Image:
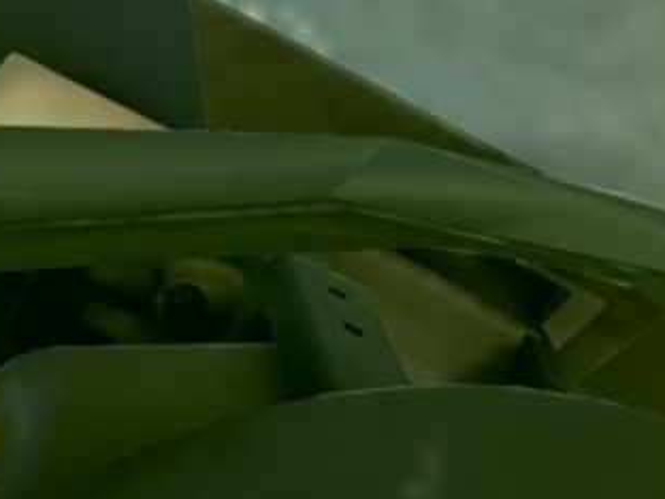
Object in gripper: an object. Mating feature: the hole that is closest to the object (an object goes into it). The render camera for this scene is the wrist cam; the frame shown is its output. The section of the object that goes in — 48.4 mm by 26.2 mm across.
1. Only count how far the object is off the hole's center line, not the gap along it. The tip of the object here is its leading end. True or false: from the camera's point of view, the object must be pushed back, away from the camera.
True
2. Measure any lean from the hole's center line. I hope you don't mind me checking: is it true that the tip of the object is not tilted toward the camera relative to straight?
No
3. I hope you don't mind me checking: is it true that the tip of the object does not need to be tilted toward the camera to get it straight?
Yes
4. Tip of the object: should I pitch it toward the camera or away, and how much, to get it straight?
Away, 3°
